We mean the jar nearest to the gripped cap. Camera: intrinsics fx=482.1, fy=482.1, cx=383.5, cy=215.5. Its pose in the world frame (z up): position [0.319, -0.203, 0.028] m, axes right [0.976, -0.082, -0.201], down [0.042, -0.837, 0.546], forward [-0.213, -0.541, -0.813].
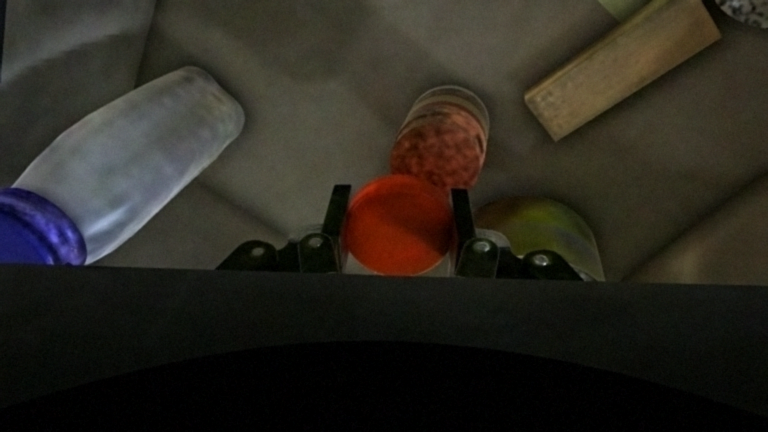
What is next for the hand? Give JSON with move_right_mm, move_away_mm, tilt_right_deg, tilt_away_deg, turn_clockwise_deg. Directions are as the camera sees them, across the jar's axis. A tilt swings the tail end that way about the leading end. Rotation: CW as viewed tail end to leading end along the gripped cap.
{"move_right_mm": 7.4, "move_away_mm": -12.1, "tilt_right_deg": -8, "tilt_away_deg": 2, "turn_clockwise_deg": 0}
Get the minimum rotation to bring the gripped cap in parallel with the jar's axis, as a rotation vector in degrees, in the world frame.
[0, -8, 0]
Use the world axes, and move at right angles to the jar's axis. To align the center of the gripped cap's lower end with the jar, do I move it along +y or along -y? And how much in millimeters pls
+y, 9.5 mm
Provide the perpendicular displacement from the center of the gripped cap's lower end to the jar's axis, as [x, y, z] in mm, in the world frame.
[10.5, 9.5, 0.0]
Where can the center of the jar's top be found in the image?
(433, 166)
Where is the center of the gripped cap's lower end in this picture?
(399, 221)
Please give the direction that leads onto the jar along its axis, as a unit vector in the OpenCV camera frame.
[0.20, -0.55, 0.81]
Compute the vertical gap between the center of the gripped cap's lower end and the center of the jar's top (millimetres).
30.5 mm
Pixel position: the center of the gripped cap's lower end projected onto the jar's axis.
(424, 202)
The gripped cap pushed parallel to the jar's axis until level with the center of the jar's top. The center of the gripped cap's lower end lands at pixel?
(411, 184)
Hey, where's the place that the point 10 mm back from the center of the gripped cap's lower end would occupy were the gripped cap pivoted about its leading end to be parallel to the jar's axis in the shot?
(395, 235)
